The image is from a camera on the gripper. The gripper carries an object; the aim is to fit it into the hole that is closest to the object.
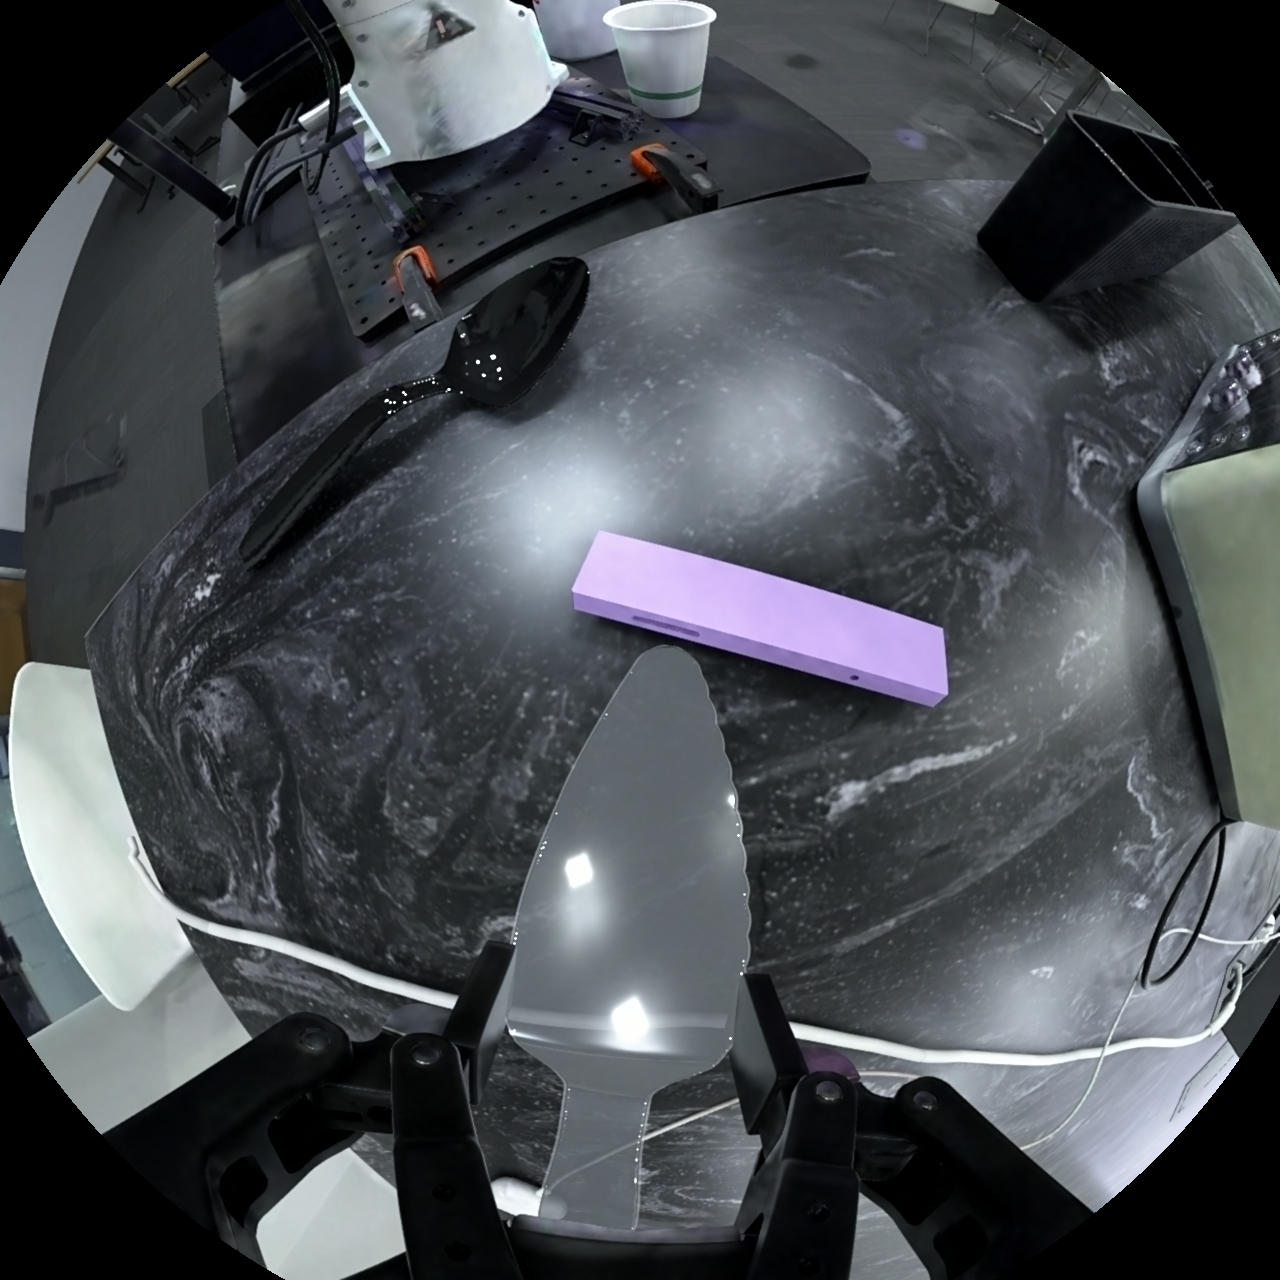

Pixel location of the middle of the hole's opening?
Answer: (665, 625)
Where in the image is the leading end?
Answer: (671, 645)
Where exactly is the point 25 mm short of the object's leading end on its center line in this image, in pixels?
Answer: (662, 715)
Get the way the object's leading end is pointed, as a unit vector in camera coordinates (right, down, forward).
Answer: [0.13, -0.83, 0.55]
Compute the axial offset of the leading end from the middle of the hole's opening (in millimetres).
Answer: 9
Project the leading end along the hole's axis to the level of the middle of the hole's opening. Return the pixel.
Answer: (677, 623)
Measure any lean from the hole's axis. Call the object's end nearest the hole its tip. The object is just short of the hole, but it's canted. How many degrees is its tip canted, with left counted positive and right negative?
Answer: +8°
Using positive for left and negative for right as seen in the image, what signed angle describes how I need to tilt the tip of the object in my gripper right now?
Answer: -8°
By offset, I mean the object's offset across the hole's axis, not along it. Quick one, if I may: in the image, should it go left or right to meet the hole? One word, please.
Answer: left
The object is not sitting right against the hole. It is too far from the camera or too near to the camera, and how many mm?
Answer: Too near to the camera, by 4 mm.
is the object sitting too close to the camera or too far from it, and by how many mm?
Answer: too close to the camera, 4 mm
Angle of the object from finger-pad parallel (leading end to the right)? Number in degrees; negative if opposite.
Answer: +1
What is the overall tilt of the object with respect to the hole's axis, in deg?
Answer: 8
